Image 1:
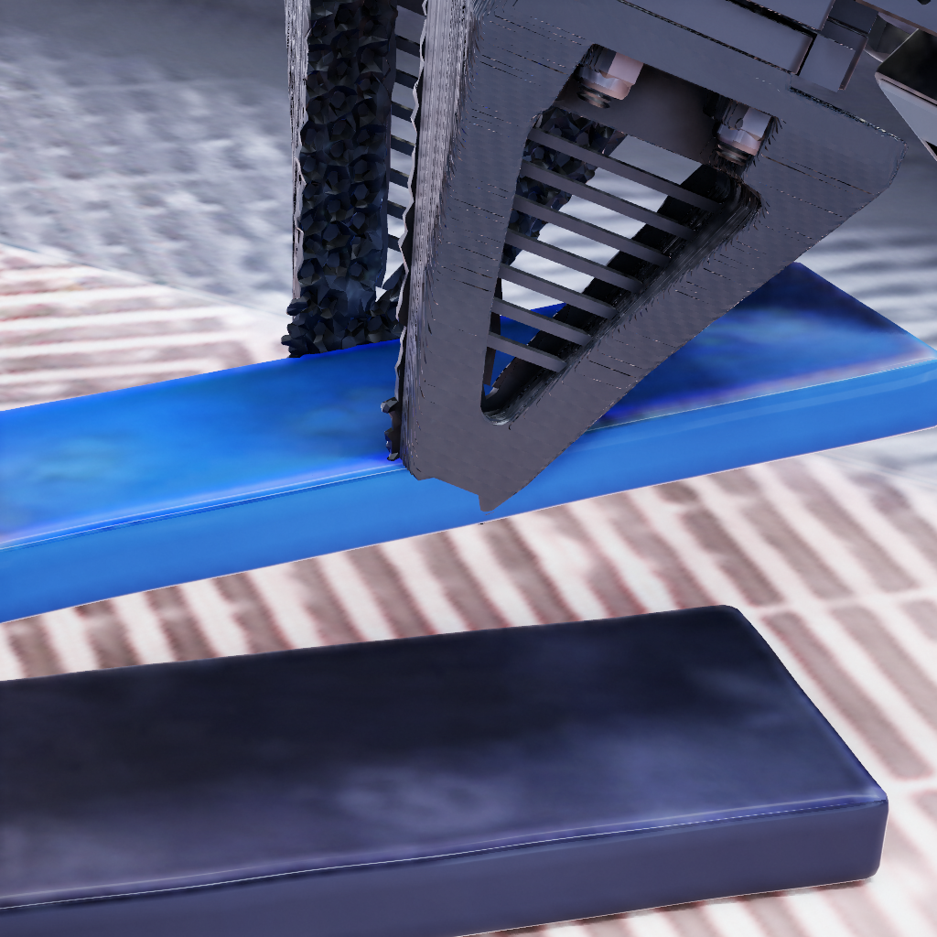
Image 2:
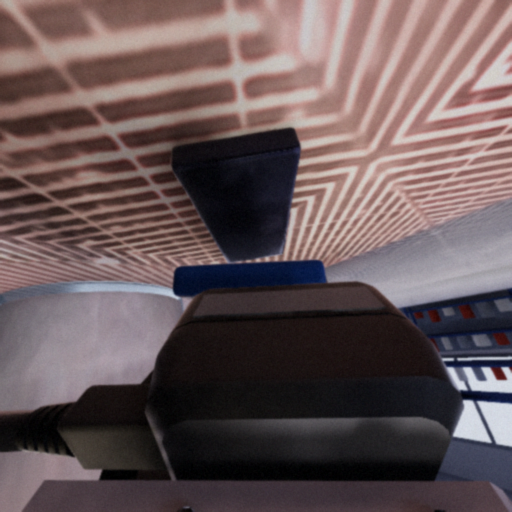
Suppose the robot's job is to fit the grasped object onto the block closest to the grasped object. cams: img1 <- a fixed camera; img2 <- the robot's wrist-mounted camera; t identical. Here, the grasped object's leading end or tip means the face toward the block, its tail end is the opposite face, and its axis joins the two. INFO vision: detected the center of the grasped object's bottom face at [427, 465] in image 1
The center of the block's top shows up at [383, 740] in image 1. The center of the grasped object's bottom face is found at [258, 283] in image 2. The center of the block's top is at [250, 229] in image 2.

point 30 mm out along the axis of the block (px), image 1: [394, 566]
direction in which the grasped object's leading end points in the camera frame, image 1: [0.09, 0.93, 0.36]
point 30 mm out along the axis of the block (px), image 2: [255, 264]
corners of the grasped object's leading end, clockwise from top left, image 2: [171, 264], [325, 256], [288, 290], [235, 292]
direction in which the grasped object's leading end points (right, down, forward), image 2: [-0.04, -0.97, 0.25]
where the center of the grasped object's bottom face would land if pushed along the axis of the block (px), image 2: [248, 226]
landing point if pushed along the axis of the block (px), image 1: [410, 735]

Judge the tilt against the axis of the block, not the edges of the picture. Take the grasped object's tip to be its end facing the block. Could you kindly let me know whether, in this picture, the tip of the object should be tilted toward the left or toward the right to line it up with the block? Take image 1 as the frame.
The tip should be tilted toward the left.

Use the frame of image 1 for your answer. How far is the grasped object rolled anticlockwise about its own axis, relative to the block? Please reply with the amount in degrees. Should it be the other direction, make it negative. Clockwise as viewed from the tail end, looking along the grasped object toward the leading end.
0.7

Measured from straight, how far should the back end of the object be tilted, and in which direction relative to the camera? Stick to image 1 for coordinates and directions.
4.5°, toward the camera

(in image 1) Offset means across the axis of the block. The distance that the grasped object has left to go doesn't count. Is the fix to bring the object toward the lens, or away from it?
Toward the lens, 1.9 mm.

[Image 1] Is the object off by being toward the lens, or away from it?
Away from the lens, 1.9 mm.
